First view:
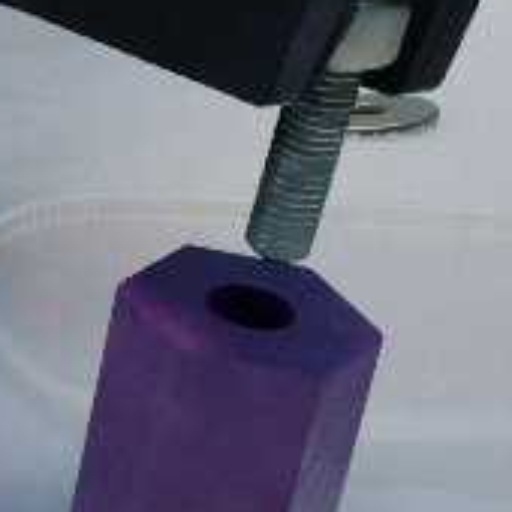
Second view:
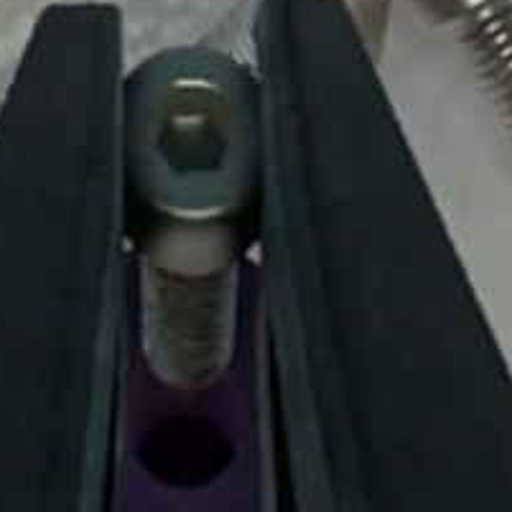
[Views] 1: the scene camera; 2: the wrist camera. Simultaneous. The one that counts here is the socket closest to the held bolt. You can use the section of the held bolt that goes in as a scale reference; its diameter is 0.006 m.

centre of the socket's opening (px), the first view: (250, 307)
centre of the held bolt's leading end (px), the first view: (275, 249)
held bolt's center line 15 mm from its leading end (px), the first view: (317, 104)
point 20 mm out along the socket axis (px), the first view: (297, 110)
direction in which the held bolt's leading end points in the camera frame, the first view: [-0.14, 0.88, 0.46]
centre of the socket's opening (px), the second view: (183, 411)
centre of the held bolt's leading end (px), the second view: (187, 340)
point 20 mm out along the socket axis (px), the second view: (181, 304)
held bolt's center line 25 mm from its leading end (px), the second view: (191, 145)
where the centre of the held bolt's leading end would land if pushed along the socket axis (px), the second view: (188, 377)
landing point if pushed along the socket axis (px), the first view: (259, 318)
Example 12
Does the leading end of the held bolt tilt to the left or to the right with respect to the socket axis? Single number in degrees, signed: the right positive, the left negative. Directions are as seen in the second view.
-1
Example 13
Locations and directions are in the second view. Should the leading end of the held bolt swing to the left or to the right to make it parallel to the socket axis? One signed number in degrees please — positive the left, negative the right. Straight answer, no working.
-1
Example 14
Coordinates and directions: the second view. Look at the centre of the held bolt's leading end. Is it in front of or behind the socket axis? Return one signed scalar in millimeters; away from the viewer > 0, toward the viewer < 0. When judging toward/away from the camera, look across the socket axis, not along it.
2
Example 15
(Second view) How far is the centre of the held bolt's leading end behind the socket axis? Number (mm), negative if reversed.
2
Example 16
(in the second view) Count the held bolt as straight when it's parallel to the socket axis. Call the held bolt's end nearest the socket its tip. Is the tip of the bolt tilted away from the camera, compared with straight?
No
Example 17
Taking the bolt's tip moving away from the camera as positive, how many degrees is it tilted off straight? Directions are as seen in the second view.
-5°
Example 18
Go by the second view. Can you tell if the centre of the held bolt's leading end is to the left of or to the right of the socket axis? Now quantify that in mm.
0 mm
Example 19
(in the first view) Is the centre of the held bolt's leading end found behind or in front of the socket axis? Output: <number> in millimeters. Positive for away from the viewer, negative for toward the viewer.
-2
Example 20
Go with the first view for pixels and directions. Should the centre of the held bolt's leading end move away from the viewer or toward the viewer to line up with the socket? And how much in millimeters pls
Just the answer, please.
away, 2 mm
